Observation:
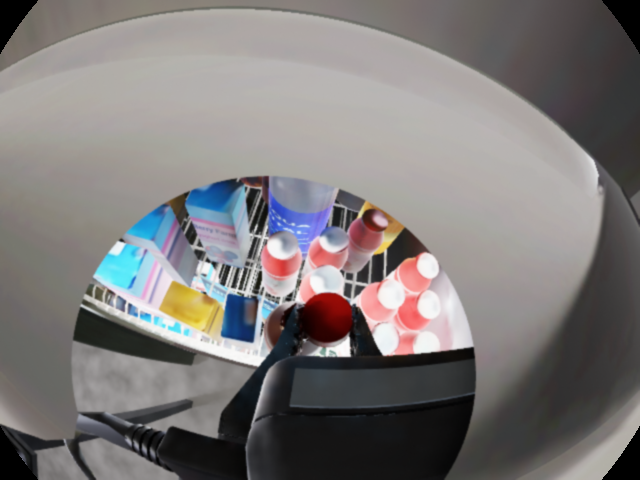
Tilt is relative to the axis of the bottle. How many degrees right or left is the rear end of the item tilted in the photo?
11° left.
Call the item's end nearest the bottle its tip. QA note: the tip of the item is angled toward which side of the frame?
Right
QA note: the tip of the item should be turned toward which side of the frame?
Left
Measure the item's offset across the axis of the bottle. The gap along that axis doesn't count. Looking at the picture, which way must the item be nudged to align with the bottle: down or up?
Up
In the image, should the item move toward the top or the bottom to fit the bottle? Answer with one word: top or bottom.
top
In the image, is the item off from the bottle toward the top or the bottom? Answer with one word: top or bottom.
bottom
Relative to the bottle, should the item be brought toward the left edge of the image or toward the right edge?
It should be brought toward the left edge.
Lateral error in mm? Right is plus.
14 mm
